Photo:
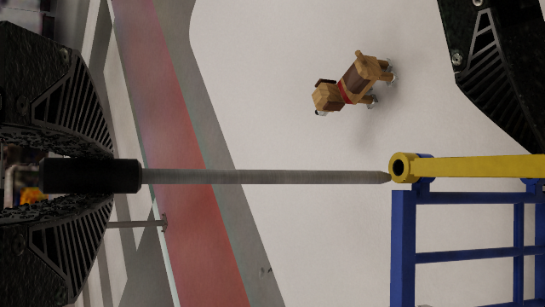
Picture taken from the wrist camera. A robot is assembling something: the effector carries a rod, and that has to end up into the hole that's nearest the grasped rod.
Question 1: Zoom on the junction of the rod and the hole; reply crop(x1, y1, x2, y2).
crop(330, 120, 430, 220)
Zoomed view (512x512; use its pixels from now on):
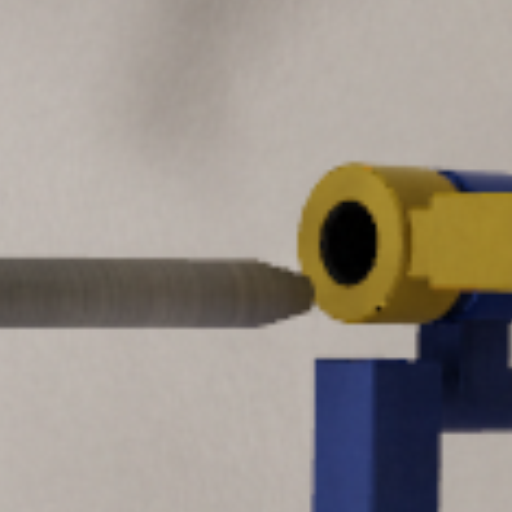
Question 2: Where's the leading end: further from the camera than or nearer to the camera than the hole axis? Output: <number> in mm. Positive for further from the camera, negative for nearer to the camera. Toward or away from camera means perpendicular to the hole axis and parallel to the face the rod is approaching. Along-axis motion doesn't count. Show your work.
Leading end at [303, 294], hole at [348, 243]
Gap along the axis ≈ 2.7 mm
Pushed straight in, it lands at [327, 294]
Its miss has a component of 19.4 px further from the camera
Scale that way ≈ 7.69 px/mm
Offset = 19.4 / 7.69 = 2.5 mm
=> 2.5
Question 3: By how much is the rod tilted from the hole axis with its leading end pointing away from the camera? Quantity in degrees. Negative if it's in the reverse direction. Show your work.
Leading end at [303, 294]
20 mm back along its center line: [103, 293]
If it were straight, that would be at [118, 290]
The difference has a component of 16.8 px further from the camera
At about 7.14 px/mm, that's 16.8 / 7.14 = 2.4 mm
Its tail end leans asin(2.4 / 20) = 7° that way, so its leading end points nearer to the camera
=> -7
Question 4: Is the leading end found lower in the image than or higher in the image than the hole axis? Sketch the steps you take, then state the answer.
Leading end at [303, 294], hole at [348, 243]
Gap along the axis ≈ 2.7 mm
Pushed straight in, it lands at [327, 294]
Its miss has a component of 52.1 px toward the bottom of the picture
Scale that way ≈ 11.43 px/mm
Offset = 52.1 / 11.43 = 4.6 mm
=> Lower
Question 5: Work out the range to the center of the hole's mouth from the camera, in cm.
25.2 cm
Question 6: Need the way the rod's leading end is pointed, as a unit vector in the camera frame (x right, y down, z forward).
[0.93, 0.02, 0.37]
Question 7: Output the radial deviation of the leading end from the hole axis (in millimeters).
5.2
